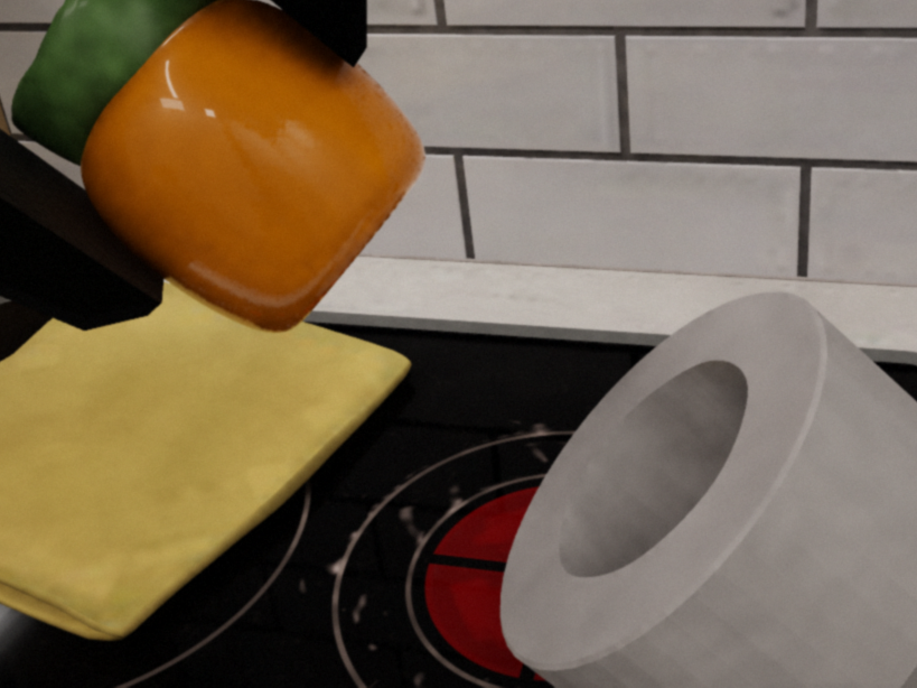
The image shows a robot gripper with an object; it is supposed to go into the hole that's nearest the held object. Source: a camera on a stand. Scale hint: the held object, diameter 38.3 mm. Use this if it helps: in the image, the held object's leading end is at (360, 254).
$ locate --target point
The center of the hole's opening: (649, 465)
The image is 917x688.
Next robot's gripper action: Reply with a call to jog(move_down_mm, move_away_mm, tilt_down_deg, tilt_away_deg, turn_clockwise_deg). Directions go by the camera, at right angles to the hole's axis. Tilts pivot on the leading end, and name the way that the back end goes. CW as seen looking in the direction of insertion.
jog(-3.1, 9.6, 1, -8, 0)
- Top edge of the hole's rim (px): (732, 362)
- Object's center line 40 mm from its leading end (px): (128, 55)
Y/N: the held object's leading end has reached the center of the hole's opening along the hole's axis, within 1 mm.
No
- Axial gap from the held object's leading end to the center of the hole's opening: 56.3 mm
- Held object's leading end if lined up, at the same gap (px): (368, 231)
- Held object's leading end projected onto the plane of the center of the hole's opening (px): (657, 499)
